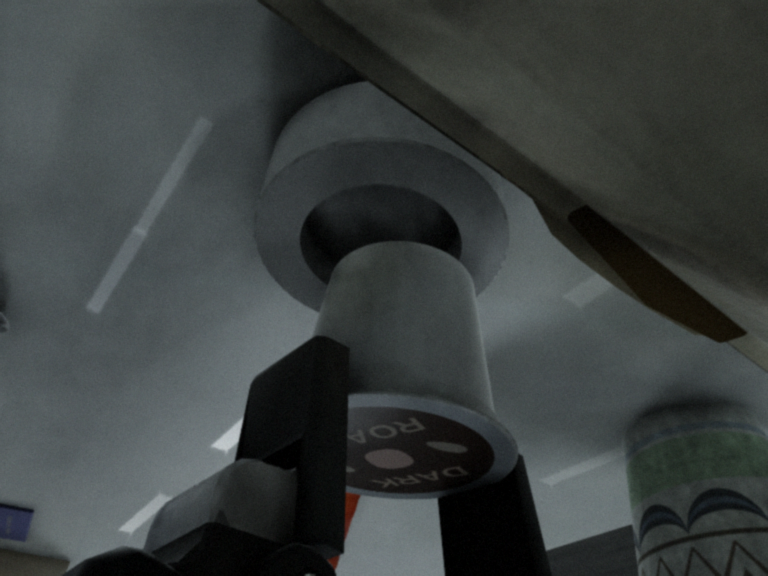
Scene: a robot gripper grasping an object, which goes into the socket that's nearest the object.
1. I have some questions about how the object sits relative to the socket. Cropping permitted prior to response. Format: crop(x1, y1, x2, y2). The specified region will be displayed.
crop(190, 90, 640, 540)
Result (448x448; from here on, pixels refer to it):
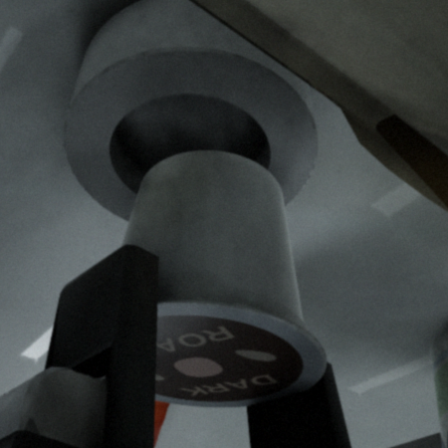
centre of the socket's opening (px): [189, 158]
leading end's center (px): [210, 199]
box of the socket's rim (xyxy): [109, 93, 270, 210]
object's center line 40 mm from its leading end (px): [200, 345]
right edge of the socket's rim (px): [270, 161]
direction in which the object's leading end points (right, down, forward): [0.07, -0.76, 0.64]
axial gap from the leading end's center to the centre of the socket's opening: 4.0 mm
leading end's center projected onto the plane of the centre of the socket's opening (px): [210, 188]
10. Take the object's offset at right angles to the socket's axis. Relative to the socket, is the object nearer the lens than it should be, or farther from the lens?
Farther
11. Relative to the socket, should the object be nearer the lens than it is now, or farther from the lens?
Nearer
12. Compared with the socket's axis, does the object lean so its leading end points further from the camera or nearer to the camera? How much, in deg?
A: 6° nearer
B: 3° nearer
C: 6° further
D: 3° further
B
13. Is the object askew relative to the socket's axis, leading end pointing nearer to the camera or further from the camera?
nearer
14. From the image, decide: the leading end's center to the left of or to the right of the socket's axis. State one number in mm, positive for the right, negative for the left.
5.7
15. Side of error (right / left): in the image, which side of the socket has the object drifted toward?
Right
